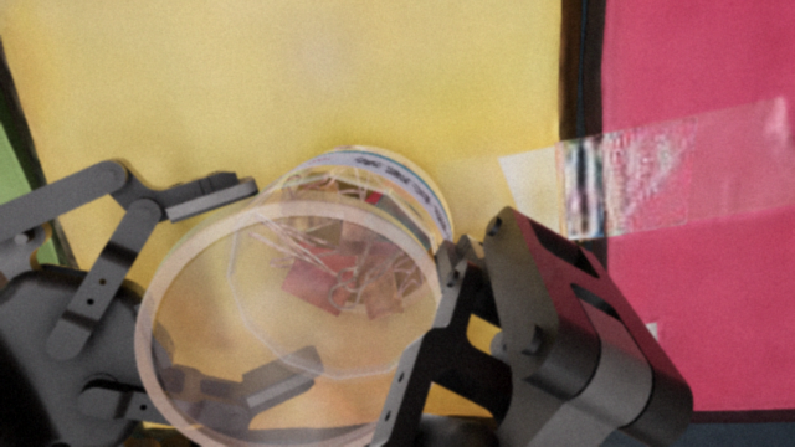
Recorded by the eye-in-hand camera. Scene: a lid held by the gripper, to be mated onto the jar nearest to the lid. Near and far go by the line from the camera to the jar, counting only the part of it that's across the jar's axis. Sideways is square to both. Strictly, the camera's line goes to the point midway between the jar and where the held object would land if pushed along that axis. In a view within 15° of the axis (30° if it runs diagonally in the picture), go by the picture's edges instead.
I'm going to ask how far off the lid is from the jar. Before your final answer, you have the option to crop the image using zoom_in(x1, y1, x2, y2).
zoom_in(120, 17, 550, 447)
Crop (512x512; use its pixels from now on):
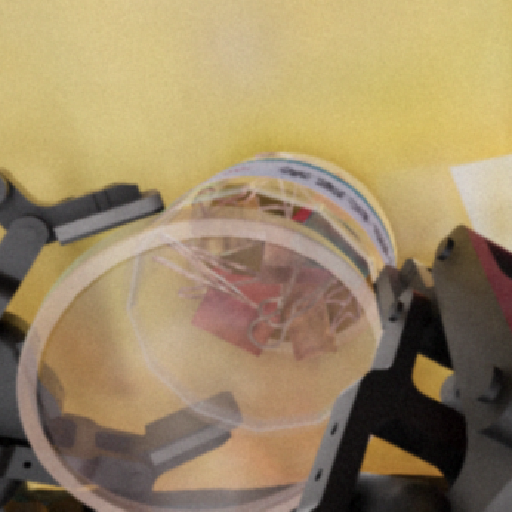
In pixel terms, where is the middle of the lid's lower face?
(217, 373)
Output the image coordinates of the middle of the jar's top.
(253, 318)
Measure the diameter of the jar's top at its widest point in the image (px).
264
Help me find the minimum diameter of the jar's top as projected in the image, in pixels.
233
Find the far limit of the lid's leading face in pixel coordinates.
(145, 504)
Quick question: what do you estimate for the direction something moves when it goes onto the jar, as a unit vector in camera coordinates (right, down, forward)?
[0.13, -0.31, 0.94]
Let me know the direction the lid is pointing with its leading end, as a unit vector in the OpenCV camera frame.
[-0.21, -0.36, 0.91]
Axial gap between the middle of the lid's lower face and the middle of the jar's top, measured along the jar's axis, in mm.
37 mm
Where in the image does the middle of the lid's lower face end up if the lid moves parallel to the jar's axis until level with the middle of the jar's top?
(251, 317)
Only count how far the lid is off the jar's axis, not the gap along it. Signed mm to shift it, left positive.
-1 mm
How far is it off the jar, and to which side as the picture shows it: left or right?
1 mm to the left
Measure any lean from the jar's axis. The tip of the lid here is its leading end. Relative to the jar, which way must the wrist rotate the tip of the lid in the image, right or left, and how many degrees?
Right, 19 degrees
